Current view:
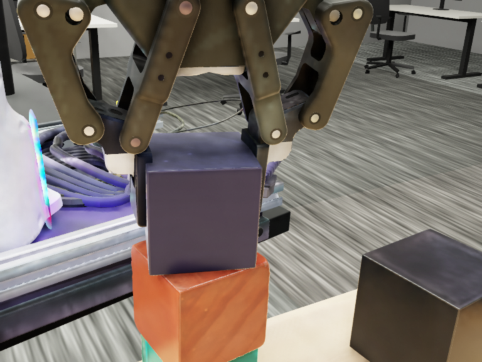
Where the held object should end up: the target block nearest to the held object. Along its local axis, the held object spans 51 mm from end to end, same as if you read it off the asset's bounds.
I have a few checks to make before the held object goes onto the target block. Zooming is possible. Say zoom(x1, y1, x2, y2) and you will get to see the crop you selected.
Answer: zoom(90, 60, 340, 310)
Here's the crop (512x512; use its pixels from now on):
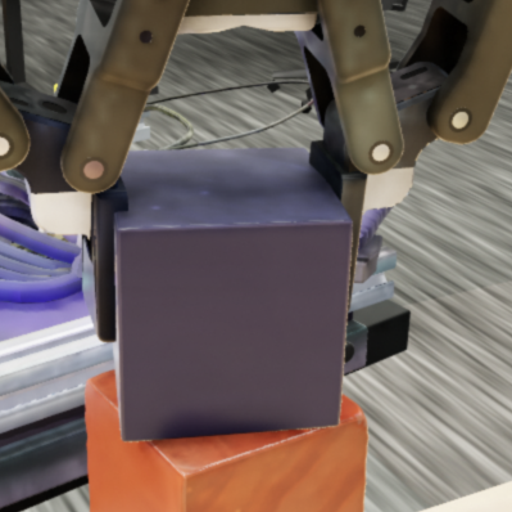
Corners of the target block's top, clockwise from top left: [83, 375], [252, 328], [370, 411], [186, 476]
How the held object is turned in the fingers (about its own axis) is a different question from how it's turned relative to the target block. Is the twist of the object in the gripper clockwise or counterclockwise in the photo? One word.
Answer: clockwise
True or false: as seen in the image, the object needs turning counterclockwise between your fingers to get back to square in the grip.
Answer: True
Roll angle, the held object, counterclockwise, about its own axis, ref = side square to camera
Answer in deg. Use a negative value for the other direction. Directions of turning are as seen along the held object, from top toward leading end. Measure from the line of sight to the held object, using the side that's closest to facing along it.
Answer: 8
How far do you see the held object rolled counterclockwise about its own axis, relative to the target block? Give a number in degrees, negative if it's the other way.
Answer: -24
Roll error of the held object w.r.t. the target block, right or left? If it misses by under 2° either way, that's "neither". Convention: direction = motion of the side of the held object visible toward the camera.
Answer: Left
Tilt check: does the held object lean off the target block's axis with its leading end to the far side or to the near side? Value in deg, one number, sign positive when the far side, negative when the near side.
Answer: 1
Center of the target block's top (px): [223, 393]
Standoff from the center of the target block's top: 0.9 mm
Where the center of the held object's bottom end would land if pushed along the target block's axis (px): [218, 383]
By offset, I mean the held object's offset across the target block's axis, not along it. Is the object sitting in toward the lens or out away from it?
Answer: out
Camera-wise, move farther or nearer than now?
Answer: Nearer
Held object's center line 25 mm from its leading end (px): [220, 286]
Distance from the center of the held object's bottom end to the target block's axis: 5.1 mm
